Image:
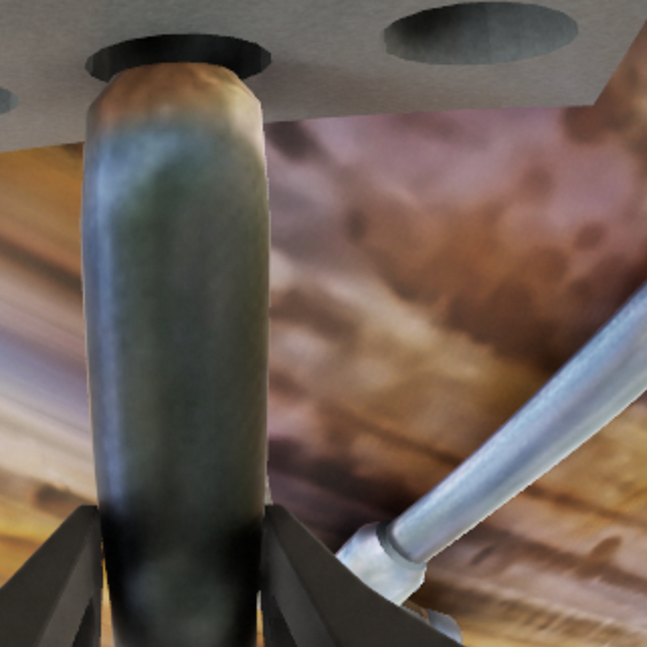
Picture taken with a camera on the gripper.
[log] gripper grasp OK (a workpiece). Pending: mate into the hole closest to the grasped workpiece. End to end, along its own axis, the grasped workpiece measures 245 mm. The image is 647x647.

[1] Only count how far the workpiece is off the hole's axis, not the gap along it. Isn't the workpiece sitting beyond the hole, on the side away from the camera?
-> Yes
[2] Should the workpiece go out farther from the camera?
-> No
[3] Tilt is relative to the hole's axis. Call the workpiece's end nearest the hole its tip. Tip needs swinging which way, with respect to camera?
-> Away from the camera.
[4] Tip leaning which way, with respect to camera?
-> Toward the camera.
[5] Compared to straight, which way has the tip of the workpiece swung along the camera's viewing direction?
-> Toward the camera
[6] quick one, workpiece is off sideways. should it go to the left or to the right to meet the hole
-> to the right
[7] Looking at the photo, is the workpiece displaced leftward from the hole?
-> Yes
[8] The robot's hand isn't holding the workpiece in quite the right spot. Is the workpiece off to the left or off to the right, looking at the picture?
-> It's off to the left.
